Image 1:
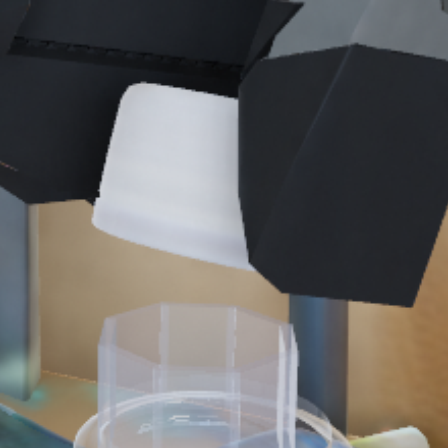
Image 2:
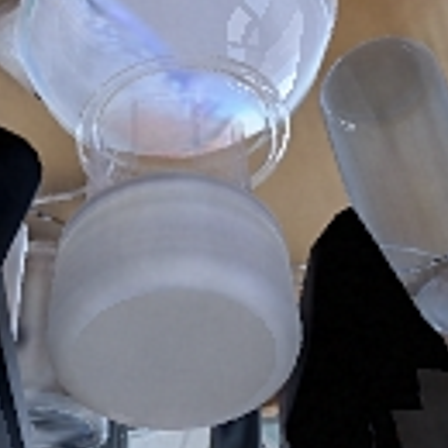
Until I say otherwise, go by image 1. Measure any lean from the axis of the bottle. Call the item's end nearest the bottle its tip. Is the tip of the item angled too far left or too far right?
Too far left
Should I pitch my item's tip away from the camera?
Yes.
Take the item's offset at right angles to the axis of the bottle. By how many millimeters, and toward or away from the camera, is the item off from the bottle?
2 mm away from the camera.
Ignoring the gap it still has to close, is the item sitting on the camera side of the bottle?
No
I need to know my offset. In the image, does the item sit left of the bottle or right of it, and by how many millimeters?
Right of it, 2 mm
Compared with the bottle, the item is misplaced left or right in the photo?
Right
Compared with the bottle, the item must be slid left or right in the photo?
Left
